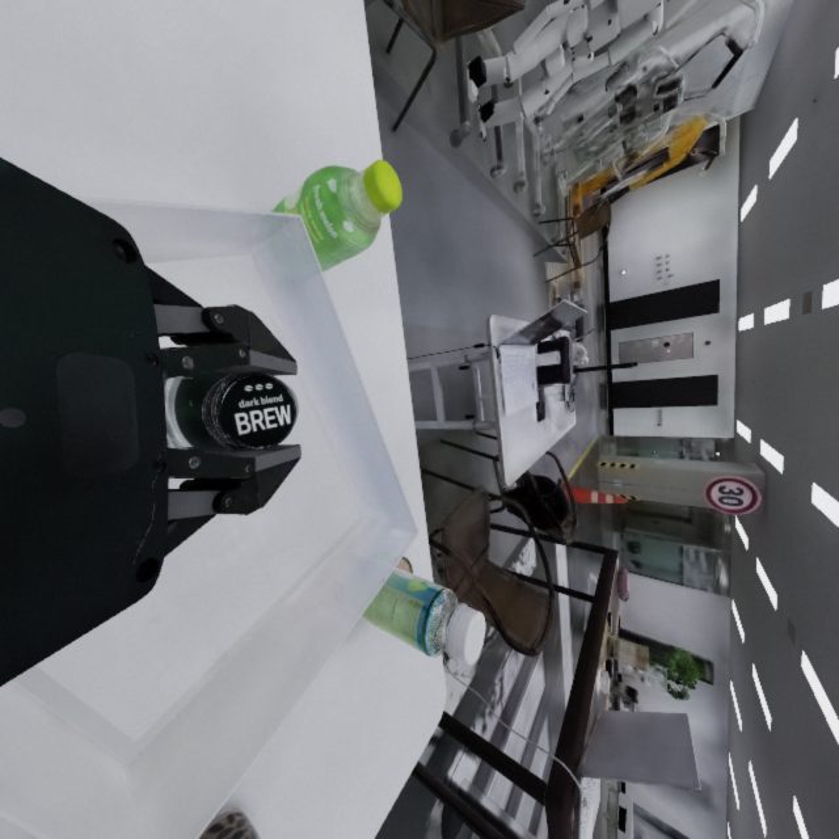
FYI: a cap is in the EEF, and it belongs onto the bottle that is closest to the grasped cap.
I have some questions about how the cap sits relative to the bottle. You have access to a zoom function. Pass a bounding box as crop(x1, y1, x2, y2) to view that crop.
crop(130, 300, 380, 550)
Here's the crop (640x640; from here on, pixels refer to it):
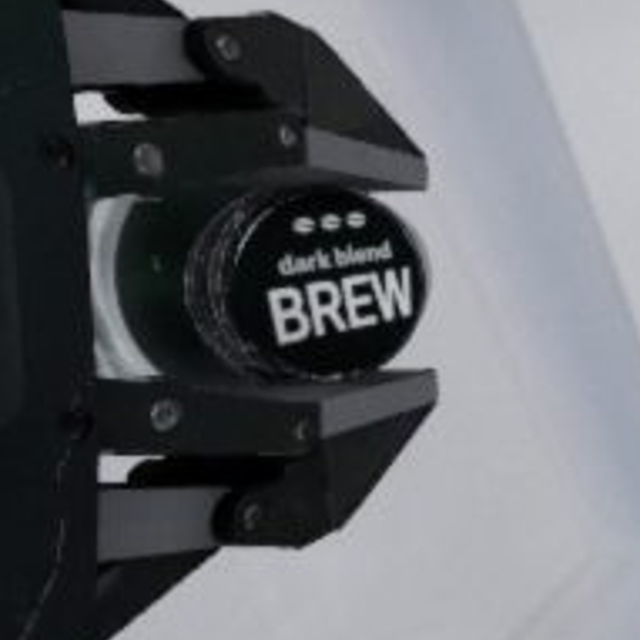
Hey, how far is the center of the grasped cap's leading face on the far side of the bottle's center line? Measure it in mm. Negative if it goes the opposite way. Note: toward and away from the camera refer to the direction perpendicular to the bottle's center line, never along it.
-15.0
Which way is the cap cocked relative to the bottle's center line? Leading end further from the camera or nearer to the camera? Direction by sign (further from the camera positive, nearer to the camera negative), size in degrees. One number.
-1
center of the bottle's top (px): [360, 273]
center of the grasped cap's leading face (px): [293, 284]
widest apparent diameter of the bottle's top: 159 px
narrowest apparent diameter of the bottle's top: 152 px
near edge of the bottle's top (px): [275, 279]
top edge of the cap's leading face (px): [282, 188]
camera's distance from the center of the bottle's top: 18.6 cm
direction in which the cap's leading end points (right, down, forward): [-0.81, 0.00, 0.59]
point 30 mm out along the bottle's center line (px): [436, 268]
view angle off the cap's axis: 24 deg
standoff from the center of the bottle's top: 3.0 mm
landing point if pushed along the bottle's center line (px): [286, 285]
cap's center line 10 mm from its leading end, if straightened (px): [316, 283]
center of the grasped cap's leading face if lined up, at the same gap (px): [367, 273]
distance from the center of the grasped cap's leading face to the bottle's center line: 15.0 mm
